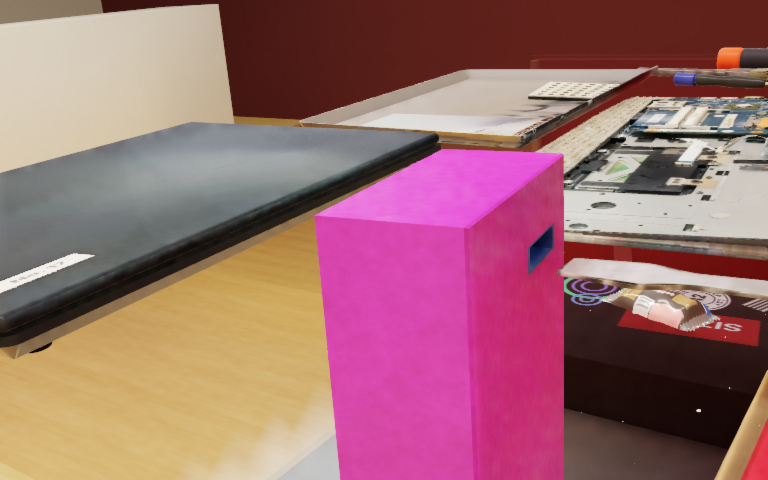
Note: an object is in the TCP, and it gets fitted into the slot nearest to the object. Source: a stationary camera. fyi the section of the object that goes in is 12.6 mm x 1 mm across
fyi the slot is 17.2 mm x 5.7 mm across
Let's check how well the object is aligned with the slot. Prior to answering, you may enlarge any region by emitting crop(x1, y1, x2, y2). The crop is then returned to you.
crop(388, 0, 768, 380)
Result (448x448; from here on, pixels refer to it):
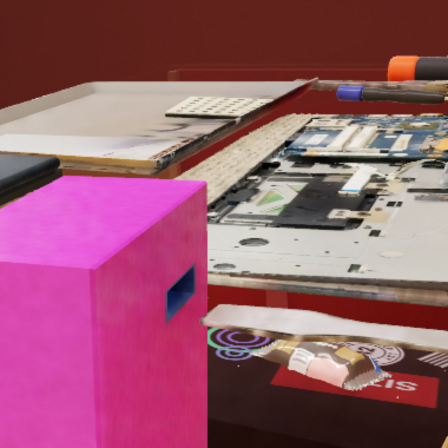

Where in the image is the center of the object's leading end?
(205, 313)

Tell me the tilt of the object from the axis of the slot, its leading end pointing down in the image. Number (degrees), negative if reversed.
-1

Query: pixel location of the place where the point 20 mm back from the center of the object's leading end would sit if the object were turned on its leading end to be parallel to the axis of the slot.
(320, 325)

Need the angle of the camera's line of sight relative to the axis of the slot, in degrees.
74

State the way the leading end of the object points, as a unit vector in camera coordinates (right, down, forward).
[-0.89, -0.10, 0.45]

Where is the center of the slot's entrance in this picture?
(181, 292)

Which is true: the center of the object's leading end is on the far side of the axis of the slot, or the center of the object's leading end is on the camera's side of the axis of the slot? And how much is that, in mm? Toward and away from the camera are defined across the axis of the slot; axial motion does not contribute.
10.1 mm to the camera's side

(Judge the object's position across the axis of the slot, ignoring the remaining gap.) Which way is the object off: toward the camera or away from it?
Toward the camera, 10.1 mm.

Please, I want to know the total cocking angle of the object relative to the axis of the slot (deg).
1
